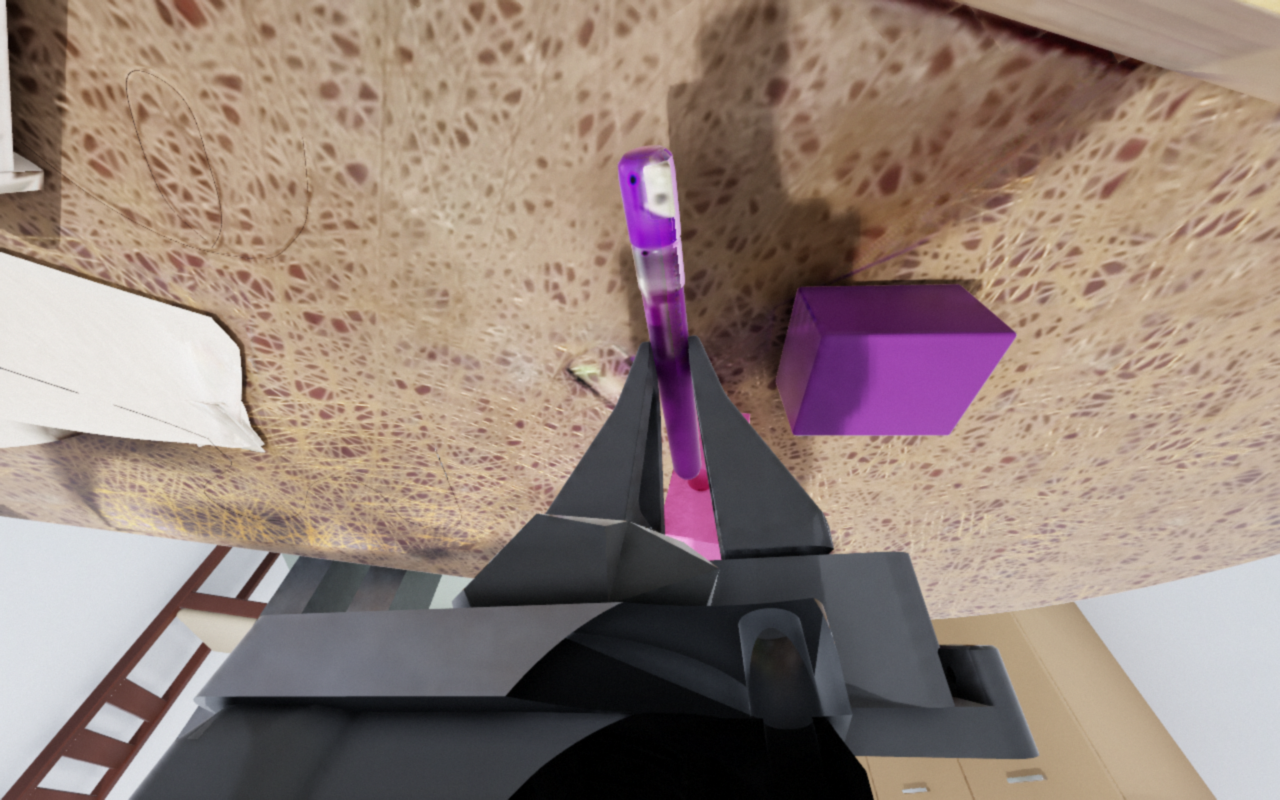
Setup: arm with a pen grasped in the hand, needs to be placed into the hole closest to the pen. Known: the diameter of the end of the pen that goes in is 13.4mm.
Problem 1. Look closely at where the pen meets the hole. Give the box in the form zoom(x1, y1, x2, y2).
zoom(570, 380, 780, 590)
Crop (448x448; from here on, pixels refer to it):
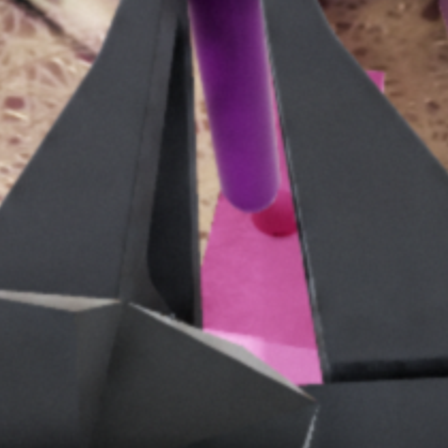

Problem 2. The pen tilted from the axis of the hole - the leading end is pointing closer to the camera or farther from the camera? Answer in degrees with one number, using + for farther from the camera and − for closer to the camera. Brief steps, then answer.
Leading end at (251, 191)
50 mm back along its center line: (229, 32)
If it were straight, that would be at (228, 21)
The difference has a component of 10.2 px closer to the camera
At about 3.62 px/mm, that's 10.2 / 3.62 = 2.8 mm
Its back end leans asin(2.8 / 50) = 3° that way, so its leading end points farther from the camera
So: +3

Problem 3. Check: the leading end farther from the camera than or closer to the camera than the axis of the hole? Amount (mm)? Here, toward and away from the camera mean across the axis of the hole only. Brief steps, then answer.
Leading end at (251, 191), hole at (279, 213)
Gap along the axis ≈ 31.0 mm
Pushed straight in, it lands at (262, 270)
Its miss has a component of 56.0 px closer to the camera
Scale that way ≈ 3.36 px/mm
Offset = 56.0 / 3.36 = 16.7 mm
So: 16.7 mm closer

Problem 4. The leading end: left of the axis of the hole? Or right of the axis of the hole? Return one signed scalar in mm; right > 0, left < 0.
-5.9

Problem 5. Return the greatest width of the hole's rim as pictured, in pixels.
58

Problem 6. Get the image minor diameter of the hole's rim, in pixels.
47

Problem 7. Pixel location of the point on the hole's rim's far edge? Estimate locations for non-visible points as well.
(276, 190)

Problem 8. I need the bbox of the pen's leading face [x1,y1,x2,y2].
[224, 169, 278, 214]

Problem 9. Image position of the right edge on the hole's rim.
(308, 210)

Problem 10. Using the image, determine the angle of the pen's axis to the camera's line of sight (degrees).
35

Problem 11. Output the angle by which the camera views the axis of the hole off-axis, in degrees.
37

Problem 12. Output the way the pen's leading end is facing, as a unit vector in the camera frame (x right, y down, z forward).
[0.16, 0.70, 0.70]
